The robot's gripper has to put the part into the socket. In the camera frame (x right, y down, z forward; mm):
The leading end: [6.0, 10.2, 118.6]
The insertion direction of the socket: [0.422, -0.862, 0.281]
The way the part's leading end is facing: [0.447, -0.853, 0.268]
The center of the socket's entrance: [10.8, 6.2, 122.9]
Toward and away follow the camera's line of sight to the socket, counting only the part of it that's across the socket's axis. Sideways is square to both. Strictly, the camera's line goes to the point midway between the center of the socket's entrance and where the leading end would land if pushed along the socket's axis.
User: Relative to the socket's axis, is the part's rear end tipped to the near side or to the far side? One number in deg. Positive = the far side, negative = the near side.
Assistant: 1
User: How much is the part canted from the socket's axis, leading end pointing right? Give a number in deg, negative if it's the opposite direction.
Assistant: 2
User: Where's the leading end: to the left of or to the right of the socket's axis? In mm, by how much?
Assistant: 2.2 mm left
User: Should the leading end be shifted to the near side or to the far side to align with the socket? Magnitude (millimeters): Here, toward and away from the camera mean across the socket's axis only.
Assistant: 2.8 mm to the far side
